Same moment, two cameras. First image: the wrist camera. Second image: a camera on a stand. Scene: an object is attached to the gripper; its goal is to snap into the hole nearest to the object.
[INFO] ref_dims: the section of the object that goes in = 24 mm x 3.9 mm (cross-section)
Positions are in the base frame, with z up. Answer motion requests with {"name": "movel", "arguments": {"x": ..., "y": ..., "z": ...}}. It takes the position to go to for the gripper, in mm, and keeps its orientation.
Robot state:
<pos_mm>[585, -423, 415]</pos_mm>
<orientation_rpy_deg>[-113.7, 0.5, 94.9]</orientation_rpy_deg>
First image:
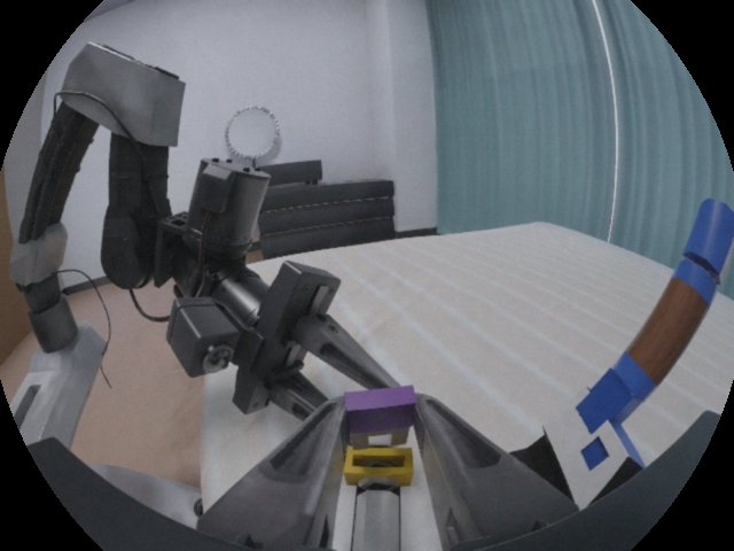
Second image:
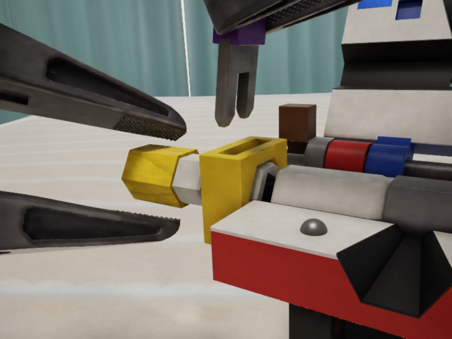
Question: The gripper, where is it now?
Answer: [585, -423, 415]
